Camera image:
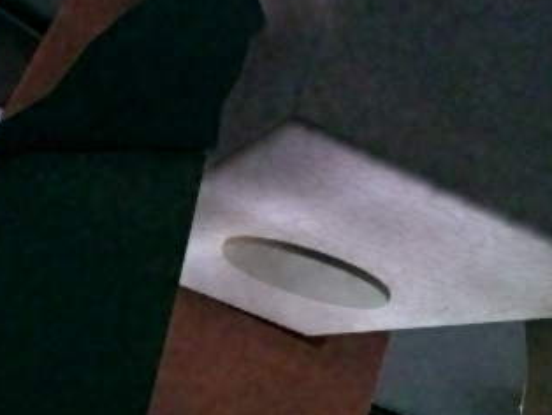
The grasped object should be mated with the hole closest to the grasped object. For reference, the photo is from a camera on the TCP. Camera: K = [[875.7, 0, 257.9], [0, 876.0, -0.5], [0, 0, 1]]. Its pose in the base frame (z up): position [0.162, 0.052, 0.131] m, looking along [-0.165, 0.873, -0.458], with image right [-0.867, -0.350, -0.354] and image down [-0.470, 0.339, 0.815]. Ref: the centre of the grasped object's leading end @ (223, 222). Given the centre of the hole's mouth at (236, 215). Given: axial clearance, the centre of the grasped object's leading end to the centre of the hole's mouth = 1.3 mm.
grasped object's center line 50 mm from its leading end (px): (390, 151)
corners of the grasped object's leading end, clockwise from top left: (139, 109), (346, 200), (310, 338), (83, 247)
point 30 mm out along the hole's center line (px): (316, 185)
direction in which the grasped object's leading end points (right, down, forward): [-0.37, 0.36, 0.86]
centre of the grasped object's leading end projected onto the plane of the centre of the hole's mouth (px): (221, 223)
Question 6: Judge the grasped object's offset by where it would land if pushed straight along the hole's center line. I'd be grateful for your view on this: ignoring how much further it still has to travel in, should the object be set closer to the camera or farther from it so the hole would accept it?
farther
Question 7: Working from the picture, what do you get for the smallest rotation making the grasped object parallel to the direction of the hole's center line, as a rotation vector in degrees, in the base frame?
[-2, 0, 0]
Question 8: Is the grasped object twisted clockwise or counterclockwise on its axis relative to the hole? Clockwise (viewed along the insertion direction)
counterclockwise
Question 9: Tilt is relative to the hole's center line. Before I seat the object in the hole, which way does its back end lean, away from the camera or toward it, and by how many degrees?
Away from the camera, by 2 degrees.
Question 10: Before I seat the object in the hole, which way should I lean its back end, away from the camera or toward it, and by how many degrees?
Toward the camera, by 2 degrees.
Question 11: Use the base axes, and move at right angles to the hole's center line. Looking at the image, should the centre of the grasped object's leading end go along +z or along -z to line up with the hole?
-z
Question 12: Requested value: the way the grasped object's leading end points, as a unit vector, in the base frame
[0.01, 1.00, 0.03]
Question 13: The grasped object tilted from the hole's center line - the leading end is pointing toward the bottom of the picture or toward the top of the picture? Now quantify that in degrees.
down, 1°
